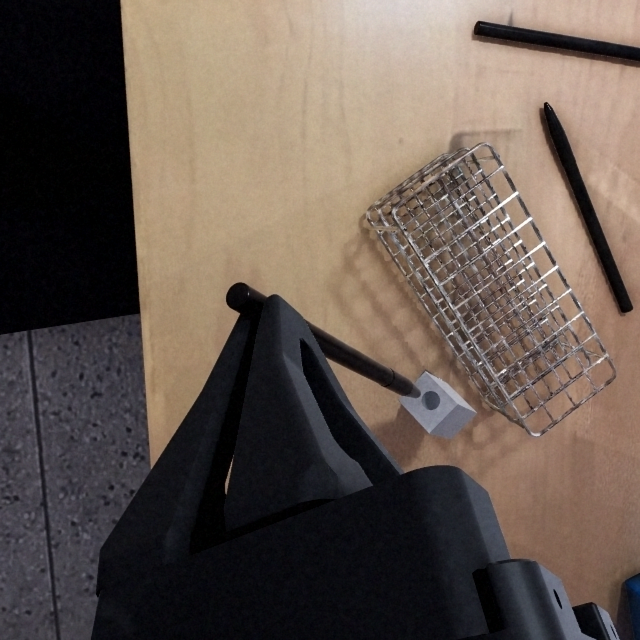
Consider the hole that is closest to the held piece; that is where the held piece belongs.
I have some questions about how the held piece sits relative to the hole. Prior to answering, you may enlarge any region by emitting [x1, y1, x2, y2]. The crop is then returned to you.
[360, 350, 460, 450]
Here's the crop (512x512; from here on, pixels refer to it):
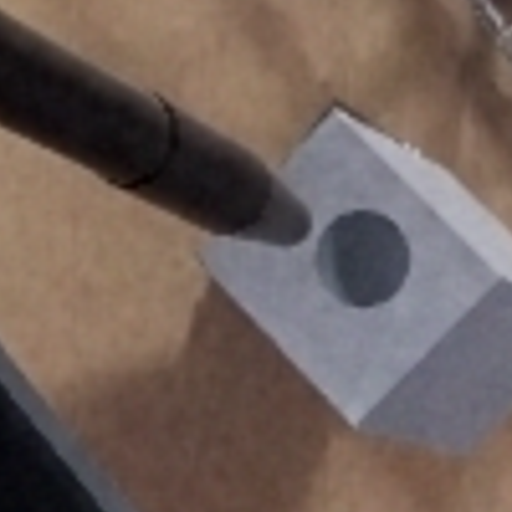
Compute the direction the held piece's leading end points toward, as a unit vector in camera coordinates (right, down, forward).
[0.48, 0.29, 0.83]
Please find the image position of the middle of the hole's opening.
(362, 258)
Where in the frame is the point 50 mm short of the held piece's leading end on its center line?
(88, 112)
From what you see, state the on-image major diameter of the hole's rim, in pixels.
98 px
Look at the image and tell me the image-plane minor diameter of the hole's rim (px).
96 px
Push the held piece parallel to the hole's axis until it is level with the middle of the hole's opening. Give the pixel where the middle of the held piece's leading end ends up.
(366, 257)
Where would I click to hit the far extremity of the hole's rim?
(317, 240)
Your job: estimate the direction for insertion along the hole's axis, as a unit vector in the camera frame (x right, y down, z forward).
[0.45, 0.24, 0.86]
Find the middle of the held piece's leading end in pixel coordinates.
(303, 230)
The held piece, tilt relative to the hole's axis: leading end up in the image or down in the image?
down
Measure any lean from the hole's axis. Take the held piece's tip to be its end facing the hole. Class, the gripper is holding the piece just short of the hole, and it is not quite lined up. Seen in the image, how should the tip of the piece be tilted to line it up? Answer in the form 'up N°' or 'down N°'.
up 2°
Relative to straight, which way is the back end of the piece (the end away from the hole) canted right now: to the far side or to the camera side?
Far side
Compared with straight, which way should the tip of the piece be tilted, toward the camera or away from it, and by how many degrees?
Away from the camera, 3°
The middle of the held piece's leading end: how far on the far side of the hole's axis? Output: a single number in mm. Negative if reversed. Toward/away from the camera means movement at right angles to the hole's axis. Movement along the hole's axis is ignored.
-0.4
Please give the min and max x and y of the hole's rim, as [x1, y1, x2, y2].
[314, 210, 410, 307]
